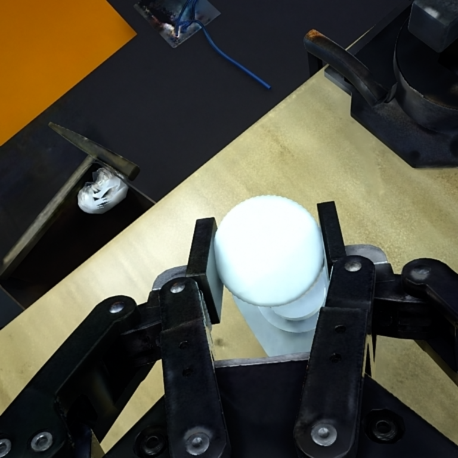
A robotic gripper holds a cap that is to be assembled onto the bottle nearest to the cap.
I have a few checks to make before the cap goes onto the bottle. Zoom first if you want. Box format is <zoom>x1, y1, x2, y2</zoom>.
<zoom>190, 160, 350, 320</zoom>
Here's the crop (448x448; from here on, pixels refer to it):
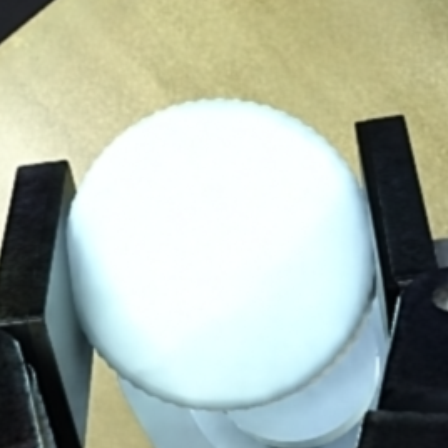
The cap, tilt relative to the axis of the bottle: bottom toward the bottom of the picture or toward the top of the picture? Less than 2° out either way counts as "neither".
Up
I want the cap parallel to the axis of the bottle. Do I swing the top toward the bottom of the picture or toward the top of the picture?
Up
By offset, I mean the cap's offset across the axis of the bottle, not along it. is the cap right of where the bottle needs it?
no
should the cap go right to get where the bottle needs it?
yes
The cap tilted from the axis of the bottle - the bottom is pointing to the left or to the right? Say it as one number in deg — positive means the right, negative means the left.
-1
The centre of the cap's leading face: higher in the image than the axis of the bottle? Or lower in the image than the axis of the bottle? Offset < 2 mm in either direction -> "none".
Higher
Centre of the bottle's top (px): (288, 353)
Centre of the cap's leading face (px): (232, 261)
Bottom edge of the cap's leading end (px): (239, 407)
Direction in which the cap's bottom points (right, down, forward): [0.20, 0.10, 0.97]
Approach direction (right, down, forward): [0.21, 0.29, 0.93]
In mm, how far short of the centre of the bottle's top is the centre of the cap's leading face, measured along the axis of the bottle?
Can't tell exactly when looking along the axis: roughly 26 to 49 mm. A look from the side would help.
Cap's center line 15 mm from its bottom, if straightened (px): (217, 234)
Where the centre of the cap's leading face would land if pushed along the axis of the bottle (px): (259, 310)
